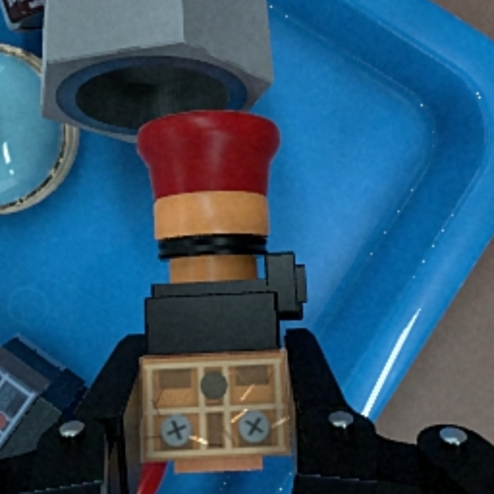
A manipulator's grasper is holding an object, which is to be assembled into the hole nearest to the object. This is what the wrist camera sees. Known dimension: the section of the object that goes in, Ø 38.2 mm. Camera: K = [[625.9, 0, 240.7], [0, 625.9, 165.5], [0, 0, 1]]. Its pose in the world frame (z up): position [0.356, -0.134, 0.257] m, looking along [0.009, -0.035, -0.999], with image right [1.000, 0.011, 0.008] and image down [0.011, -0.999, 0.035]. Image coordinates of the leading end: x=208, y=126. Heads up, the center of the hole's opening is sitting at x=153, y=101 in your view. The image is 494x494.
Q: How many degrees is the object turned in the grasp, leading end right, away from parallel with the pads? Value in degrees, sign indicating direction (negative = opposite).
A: -1

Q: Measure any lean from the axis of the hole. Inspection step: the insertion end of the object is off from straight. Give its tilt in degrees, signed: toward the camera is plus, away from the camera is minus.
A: 6°

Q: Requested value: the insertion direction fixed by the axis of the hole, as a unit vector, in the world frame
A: [-0.08, 0.93, -0.35]

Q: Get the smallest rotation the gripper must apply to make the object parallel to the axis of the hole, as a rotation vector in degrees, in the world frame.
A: [-6, 0, 1]

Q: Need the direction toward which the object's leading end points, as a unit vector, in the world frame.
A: [-0.06, 0.97, -0.24]

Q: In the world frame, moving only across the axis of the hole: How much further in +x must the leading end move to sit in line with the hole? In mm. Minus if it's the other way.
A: -15

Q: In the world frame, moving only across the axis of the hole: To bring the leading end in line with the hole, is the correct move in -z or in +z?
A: -z

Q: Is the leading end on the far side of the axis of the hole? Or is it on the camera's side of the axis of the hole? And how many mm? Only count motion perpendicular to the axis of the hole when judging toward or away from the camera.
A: 7 mm to the camera's side
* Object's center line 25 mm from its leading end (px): x=211, y=219
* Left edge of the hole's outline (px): x=75, y=103
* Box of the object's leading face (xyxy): [139, 105, 276, 142]
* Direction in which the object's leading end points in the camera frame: [-0.05, -0.98, 0.21]
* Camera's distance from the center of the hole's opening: 17.9 cm
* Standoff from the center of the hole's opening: 11 mm
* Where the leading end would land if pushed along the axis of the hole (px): x=206, y=88
